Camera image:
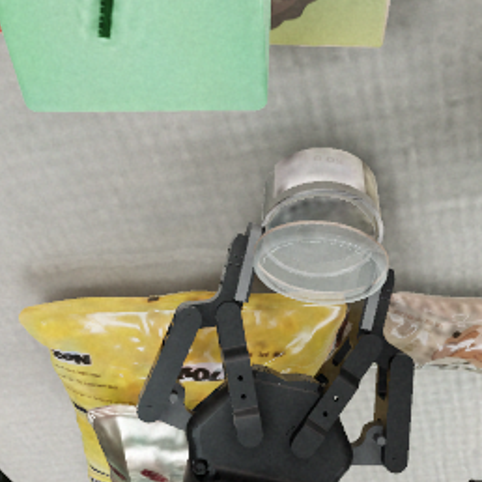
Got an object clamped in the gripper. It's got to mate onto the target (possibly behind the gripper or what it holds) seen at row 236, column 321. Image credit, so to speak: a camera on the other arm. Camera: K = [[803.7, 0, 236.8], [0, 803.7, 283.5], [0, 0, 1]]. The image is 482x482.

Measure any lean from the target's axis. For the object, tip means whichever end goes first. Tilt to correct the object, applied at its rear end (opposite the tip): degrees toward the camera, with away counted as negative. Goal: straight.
11°

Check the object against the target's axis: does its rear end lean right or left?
left

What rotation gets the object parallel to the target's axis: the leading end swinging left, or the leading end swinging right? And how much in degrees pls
7° left

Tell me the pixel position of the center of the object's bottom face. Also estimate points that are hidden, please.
(320, 258)

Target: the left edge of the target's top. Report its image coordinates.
(259, 239)

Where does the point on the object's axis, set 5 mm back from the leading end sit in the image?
(319, 267)

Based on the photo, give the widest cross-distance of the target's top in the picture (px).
124

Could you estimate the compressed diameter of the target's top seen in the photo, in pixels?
87

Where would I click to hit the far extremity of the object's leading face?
(323, 292)

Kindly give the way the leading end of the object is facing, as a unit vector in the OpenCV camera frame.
[0.14, -0.86, 0.49]

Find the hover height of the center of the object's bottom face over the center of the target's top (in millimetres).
14

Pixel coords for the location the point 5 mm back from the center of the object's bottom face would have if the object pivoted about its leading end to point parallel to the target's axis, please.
(320, 266)

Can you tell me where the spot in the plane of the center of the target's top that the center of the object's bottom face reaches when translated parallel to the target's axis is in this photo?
(319, 237)
